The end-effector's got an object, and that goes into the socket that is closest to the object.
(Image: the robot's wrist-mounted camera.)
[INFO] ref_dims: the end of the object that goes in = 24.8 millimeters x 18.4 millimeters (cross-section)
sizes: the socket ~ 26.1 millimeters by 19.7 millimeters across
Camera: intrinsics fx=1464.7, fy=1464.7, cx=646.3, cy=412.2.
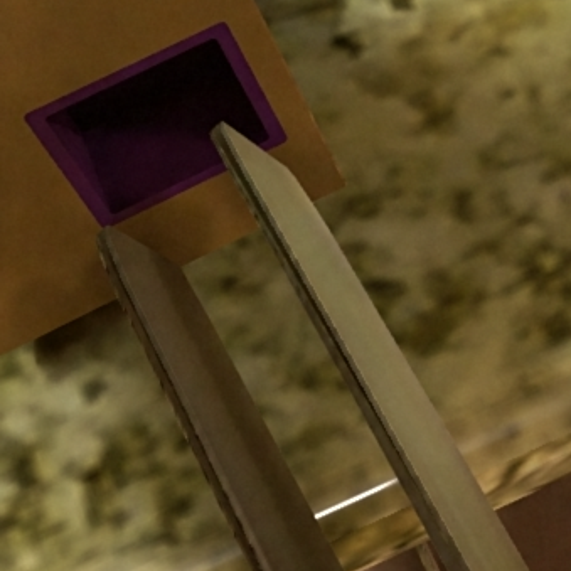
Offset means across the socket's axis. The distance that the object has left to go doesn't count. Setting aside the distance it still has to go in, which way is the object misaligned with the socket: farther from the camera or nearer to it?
Farther

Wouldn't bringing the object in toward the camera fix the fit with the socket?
Yes

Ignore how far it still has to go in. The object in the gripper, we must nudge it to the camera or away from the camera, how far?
To the camera, 4 mm.

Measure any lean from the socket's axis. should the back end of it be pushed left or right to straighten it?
left

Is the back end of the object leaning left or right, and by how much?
Right, 4°

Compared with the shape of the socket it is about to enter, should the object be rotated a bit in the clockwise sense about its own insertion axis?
Yes

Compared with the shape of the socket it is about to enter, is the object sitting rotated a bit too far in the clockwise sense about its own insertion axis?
No

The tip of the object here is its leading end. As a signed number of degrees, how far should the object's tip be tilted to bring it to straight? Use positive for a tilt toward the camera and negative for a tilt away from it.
-7°

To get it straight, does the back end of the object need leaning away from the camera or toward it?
Toward the camera
